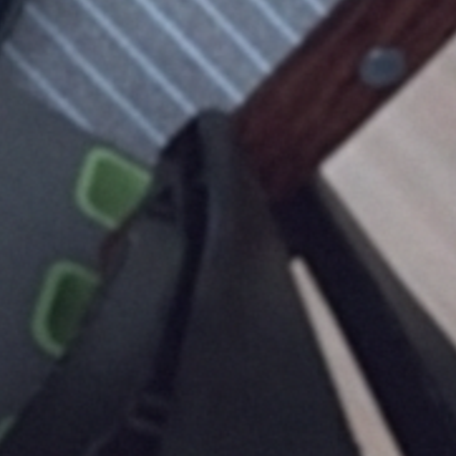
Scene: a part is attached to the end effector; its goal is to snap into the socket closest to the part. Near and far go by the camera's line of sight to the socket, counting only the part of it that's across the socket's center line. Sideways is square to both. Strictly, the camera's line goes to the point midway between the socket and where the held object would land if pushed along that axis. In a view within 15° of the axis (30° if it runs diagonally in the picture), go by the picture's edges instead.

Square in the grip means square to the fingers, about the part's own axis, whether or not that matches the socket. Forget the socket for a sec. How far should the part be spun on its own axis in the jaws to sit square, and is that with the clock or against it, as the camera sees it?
5 degrees with the clock

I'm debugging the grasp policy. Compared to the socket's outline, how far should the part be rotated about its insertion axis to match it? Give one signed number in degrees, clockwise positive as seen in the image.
13°

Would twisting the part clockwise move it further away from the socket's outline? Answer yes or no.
No

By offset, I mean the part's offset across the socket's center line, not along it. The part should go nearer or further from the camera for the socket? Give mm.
Nearer, 7.0 mm.

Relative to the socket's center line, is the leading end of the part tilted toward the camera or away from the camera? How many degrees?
4° away

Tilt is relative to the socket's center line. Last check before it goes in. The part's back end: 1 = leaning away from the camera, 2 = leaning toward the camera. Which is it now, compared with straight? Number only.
2

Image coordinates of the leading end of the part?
[130, 277]

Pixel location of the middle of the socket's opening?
[102, 326]

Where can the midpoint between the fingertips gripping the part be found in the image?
[238, 154]

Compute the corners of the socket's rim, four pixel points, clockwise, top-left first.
[62, 265], [158, 315], [144, 388], [39, 337]

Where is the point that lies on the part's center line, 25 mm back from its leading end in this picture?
[211, 202]

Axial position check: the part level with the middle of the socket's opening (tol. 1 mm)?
No

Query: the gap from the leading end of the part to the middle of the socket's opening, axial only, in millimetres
6.5

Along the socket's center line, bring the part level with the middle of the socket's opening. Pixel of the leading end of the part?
[111, 295]

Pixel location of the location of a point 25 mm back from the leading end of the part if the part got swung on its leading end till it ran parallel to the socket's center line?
[211, 193]
